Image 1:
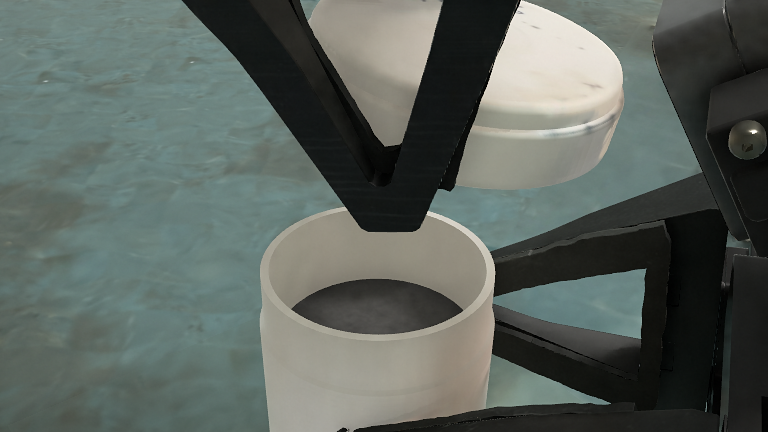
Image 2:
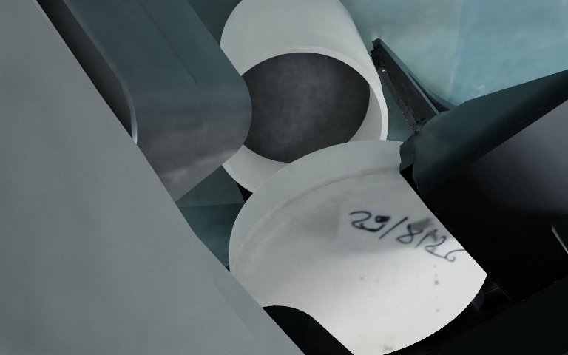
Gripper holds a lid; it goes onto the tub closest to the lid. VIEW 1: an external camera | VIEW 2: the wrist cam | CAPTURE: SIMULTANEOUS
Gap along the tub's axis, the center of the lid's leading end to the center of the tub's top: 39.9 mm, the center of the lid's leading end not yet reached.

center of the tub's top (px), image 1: [377, 264]
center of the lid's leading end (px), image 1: [452, 107]
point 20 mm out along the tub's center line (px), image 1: [378, 187]
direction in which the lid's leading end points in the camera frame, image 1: [-0.16, 0.82, 0.54]
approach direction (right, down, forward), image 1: [-0.01, 0.85, 0.53]
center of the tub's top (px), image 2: [300, 130]
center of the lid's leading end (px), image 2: [352, 239]
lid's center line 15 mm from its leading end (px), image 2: [367, 284]
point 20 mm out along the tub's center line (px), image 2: [304, 165]
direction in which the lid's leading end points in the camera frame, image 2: [-0.15, -0.62, 0.77]
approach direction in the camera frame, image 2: [-0.04, -0.54, 0.84]
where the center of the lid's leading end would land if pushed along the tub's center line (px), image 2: [334, 158]
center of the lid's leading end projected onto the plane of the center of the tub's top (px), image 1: [442, 270]
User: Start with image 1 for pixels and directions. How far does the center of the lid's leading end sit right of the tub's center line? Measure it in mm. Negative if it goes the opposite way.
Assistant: 15
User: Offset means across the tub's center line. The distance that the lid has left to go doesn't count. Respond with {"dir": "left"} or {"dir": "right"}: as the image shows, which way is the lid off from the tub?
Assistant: {"dir": "right"}
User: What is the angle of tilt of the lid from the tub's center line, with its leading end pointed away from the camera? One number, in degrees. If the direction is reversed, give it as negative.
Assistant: 1
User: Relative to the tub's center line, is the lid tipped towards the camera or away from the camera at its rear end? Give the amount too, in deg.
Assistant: towards, 1°
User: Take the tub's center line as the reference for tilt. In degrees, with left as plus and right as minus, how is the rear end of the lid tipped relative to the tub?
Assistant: -9°
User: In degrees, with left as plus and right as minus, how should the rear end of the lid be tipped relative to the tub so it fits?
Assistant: +9°
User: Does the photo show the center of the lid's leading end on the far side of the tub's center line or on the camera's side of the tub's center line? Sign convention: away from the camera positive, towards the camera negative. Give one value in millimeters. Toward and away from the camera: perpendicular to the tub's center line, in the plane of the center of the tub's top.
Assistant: -1
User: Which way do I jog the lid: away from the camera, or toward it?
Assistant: away
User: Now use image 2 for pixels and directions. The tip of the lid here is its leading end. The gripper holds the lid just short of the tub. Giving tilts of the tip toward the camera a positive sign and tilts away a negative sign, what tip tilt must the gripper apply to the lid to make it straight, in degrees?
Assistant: -7°
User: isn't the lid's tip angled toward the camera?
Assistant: yes
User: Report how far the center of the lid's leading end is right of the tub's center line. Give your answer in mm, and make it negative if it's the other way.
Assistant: 9
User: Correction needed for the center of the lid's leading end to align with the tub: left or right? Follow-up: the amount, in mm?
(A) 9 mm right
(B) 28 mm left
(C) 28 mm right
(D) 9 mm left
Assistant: D
